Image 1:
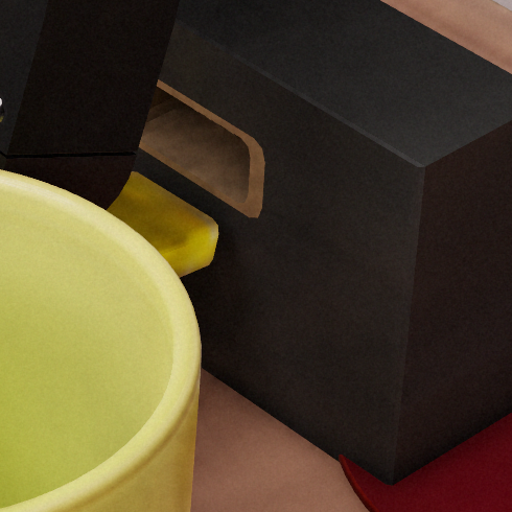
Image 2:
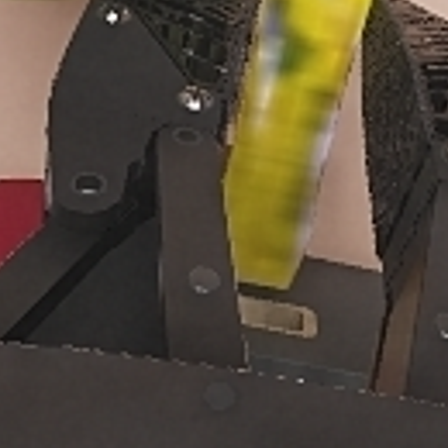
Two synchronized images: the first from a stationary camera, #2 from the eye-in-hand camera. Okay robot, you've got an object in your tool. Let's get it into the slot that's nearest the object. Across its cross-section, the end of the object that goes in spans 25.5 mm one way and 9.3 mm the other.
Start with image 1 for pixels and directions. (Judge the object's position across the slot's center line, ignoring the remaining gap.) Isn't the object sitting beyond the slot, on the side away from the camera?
Yes
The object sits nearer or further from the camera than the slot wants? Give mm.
Further, 9.3 mm.
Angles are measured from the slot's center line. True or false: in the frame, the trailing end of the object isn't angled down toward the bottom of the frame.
True
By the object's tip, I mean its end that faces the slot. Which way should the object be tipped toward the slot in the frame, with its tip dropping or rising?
rising
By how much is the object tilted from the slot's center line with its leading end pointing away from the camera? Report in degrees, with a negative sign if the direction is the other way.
11
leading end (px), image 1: (173, 217)
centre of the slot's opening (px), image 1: (188, 138)
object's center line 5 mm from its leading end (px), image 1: (153, 221)
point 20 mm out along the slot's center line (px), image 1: (99, 183)
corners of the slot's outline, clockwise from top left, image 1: (130, 69), (251, 144), (247, 208), (128, 132)
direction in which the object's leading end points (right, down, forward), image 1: [0.70, -0.18, 0.69]
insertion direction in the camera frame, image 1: [0.74, -0.39, 0.54]
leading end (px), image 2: (250, 275)
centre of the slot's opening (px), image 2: (248, 310)
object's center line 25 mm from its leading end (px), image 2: (268, 201)
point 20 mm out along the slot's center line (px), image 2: (265, 239)
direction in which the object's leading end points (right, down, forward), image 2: [-0.22, 0.85, 0.47]
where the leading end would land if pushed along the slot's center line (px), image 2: (247, 286)
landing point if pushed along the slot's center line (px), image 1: (188, 209)
